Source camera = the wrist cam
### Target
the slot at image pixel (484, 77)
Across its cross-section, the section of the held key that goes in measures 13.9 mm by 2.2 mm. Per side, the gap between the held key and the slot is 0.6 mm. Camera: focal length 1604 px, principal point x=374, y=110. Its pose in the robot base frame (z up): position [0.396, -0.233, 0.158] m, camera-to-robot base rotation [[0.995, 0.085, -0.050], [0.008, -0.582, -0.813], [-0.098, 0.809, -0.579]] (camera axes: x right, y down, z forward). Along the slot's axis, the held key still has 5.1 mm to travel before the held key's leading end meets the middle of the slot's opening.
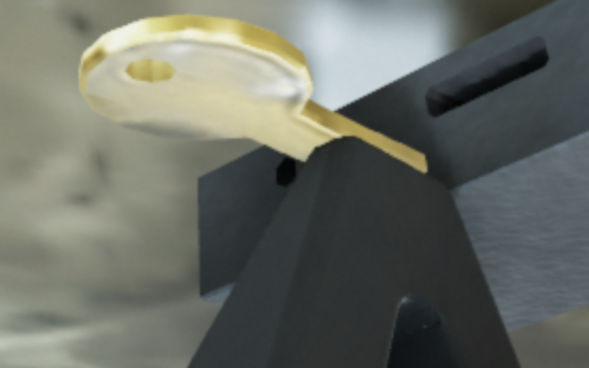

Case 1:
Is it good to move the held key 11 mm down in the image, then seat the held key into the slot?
Not yet. That move goes the wrong way. Tilt the held key's rear end 3 degrees down in the image, pivoting on its leading end. Shift the held key 11 mm up in the image. Then slide it straight in.
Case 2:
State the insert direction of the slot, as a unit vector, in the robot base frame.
[0.68, -0.70, -0.23]
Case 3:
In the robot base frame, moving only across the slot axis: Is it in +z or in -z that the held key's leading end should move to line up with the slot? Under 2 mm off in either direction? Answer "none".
-z
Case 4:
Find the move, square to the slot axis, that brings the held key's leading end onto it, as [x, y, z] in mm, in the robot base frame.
[3.3, 6.1, -8.9]
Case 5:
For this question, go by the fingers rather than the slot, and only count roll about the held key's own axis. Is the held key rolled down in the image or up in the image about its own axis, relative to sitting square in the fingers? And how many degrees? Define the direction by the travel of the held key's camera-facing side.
0 degrees
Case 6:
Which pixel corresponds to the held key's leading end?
x=403, y=175
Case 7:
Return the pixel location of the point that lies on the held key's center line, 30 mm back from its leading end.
x=151, y=62
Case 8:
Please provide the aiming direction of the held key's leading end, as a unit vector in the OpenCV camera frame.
[0.69, 0.33, 0.65]
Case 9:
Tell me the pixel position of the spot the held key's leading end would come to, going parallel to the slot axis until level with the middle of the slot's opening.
x=440, y=188
